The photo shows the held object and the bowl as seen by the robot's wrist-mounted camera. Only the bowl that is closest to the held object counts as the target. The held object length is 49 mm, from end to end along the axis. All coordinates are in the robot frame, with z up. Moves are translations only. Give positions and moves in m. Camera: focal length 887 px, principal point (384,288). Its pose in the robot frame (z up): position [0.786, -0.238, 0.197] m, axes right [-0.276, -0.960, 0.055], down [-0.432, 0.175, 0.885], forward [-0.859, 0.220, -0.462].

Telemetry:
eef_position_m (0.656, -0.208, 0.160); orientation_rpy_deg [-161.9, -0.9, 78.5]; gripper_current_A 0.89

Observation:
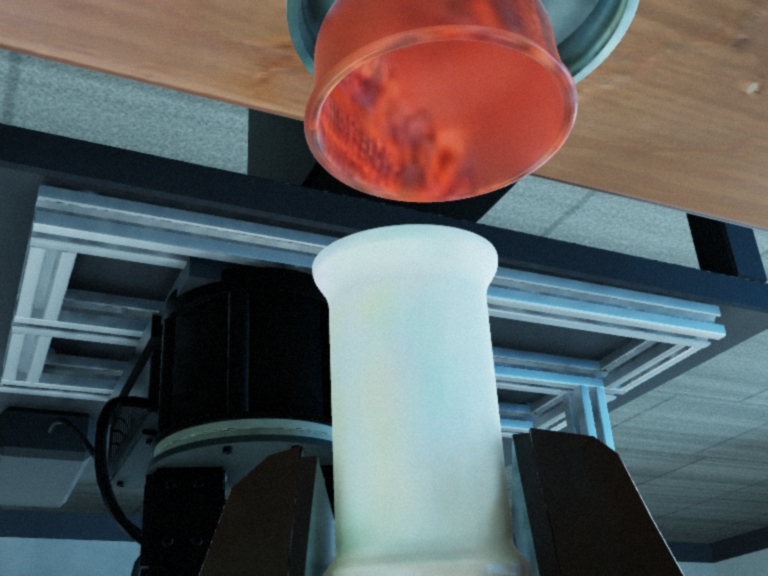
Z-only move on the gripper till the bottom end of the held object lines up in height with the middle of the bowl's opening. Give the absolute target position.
(0.656, -0.208, 0.134)
